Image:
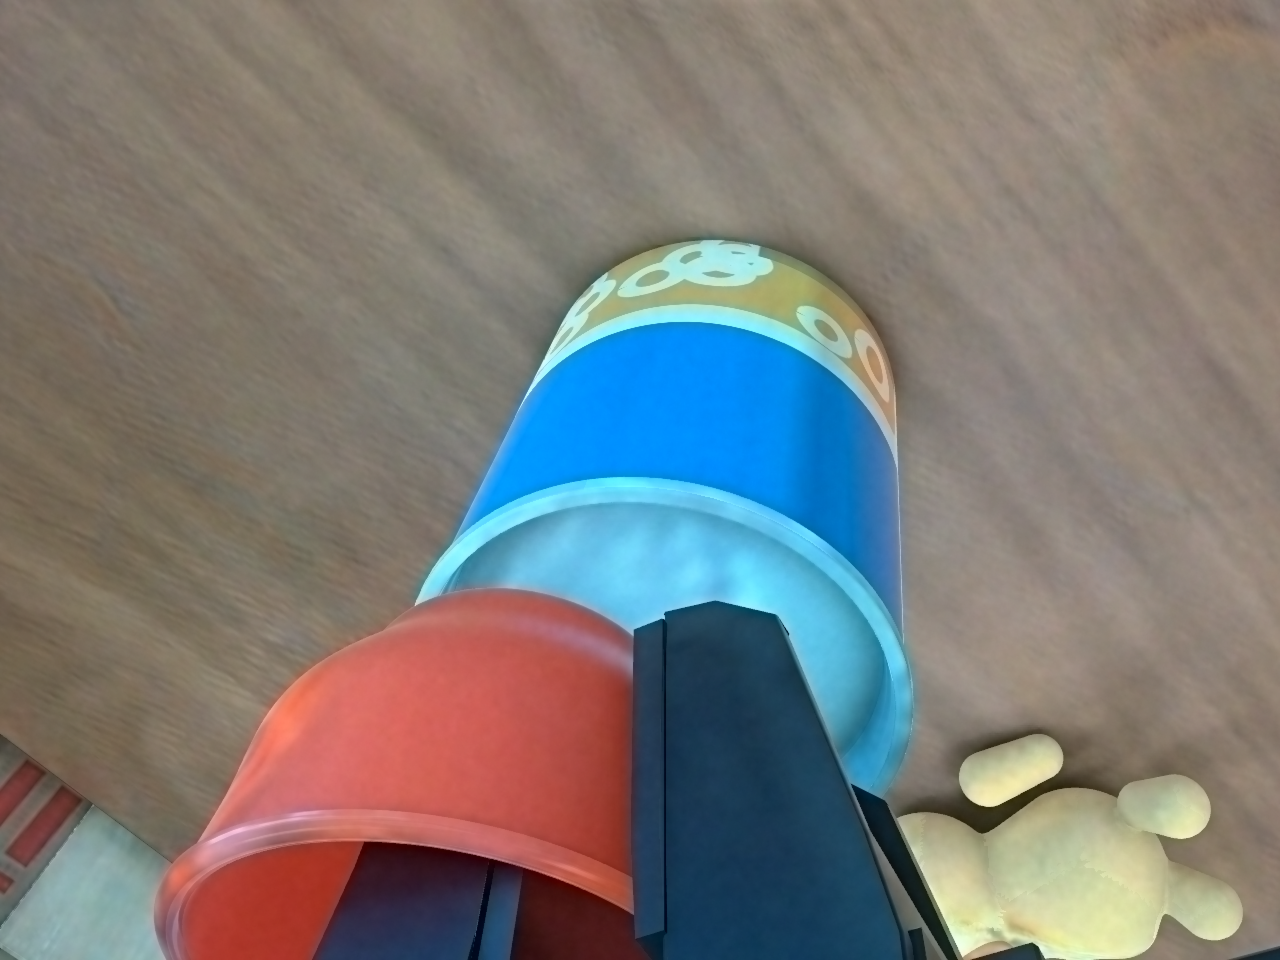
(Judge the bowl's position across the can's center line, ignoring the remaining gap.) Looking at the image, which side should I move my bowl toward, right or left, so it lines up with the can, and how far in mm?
Right, 13.9 mm
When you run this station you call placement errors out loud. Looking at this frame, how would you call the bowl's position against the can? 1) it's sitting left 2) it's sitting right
1
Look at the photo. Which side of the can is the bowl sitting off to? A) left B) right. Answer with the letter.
A
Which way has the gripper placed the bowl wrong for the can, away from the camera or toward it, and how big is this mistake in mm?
Toward the camera, 23.6 mm.
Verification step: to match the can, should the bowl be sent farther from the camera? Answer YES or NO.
YES
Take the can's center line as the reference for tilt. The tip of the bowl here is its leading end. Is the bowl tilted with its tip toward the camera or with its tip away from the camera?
It's tilted 9° with its tip toward the camera.
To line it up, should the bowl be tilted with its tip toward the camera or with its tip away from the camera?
Tilt it 9° with its tip away from the camera.
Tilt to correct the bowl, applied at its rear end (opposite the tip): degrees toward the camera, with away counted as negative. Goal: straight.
9°
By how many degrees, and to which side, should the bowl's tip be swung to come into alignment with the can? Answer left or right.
4 degrees, right
